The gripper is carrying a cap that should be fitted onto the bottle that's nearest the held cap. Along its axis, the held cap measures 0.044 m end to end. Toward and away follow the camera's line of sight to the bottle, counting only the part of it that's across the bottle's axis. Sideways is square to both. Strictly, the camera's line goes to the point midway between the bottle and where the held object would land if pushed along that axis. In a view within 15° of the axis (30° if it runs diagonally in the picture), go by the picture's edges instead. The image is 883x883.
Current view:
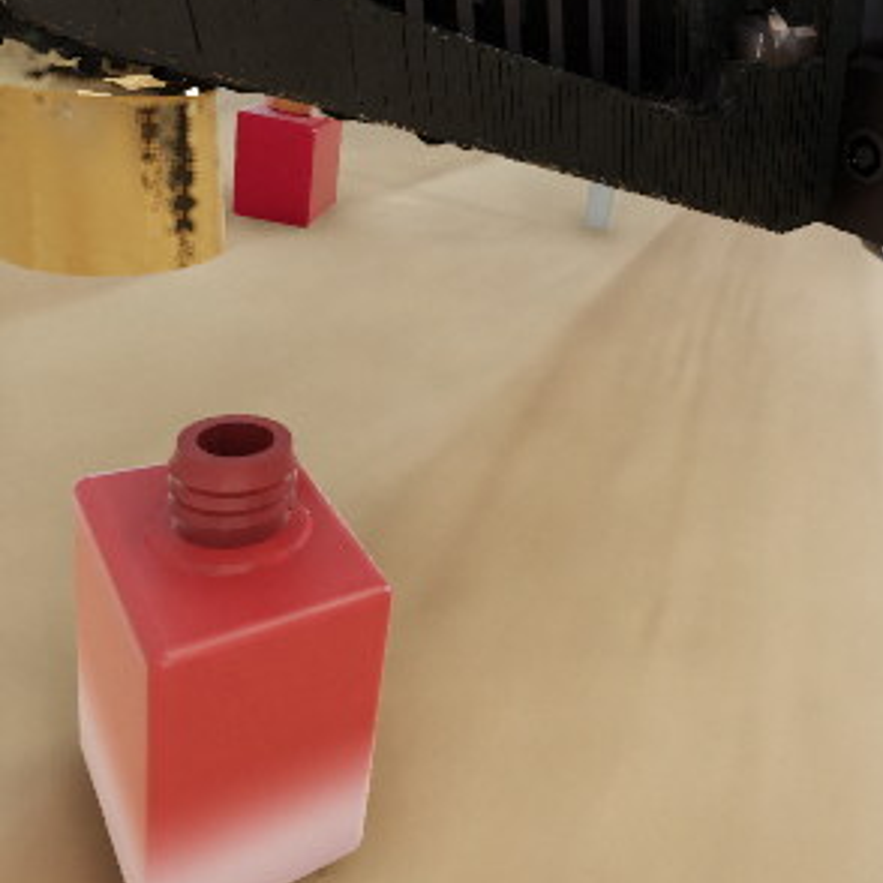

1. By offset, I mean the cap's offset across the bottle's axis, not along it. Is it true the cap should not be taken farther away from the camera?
Yes
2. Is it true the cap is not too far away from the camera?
No
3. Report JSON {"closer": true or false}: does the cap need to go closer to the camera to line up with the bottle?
{"closer": true}
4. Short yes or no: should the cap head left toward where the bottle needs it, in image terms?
No
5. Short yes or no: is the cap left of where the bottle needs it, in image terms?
Yes
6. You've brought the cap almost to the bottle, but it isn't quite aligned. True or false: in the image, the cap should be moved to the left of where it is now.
False
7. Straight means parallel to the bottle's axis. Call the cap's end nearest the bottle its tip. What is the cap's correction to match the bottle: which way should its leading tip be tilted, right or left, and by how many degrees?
Left, 5 degrees
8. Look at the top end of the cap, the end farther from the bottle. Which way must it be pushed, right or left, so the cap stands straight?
Right
